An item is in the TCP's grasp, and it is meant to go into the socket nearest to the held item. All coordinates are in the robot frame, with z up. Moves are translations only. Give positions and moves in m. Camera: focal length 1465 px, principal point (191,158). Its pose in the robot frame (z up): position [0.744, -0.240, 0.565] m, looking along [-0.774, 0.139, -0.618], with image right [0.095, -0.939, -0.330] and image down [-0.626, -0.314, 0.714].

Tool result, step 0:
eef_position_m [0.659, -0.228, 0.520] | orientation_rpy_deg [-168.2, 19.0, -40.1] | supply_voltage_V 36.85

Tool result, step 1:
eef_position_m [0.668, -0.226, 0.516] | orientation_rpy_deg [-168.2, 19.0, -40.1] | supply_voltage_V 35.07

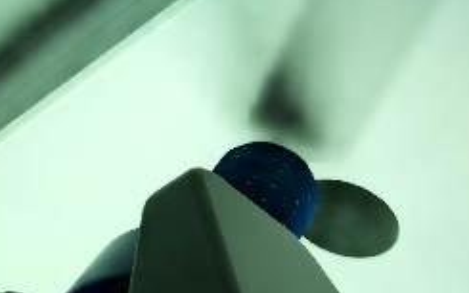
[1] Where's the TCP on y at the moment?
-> -0.226

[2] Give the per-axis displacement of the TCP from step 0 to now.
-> [0.009, 0.002, -0.004]
